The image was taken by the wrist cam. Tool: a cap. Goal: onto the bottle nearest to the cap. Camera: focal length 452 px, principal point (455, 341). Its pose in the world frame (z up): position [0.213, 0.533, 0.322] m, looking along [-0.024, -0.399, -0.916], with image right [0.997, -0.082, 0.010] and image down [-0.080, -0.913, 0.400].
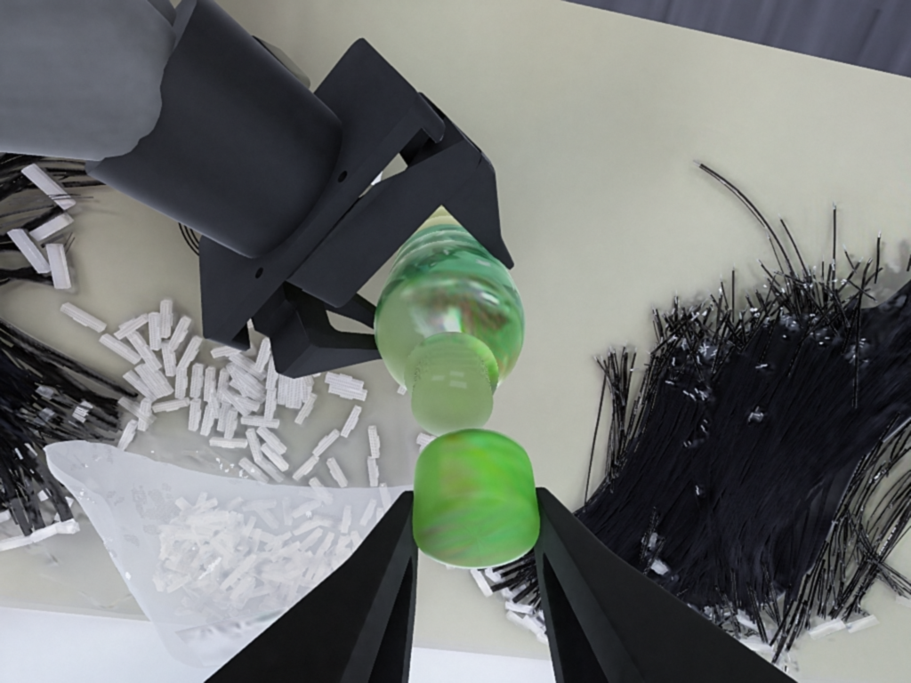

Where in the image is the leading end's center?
(472, 468)
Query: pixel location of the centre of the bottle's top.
(452, 404)
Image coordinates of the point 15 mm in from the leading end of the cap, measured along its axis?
(475, 520)
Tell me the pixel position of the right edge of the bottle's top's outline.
(493, 403)
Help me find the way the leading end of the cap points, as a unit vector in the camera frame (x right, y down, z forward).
[-0.01, -0.57, 0.82]
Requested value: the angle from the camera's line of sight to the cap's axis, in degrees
51°
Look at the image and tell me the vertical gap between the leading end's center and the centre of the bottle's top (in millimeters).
20.0 mm
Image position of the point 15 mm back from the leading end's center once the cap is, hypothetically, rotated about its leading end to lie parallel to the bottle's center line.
(475, 511)
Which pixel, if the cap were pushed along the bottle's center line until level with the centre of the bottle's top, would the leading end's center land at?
(469, 424)
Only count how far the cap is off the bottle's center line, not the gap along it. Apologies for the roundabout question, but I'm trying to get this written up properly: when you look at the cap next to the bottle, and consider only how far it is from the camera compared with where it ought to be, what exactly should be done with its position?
Move it closer to the camera
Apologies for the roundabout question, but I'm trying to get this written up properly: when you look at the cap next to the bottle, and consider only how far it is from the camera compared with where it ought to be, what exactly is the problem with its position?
It's too far from the camera
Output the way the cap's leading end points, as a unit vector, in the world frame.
[0.02, 0.20, -0.98]
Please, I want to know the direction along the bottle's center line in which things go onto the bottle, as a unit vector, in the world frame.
[0.00, 0.00, -1.00]
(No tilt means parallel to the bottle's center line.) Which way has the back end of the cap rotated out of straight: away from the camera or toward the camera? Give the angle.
Away from the camera, 11°
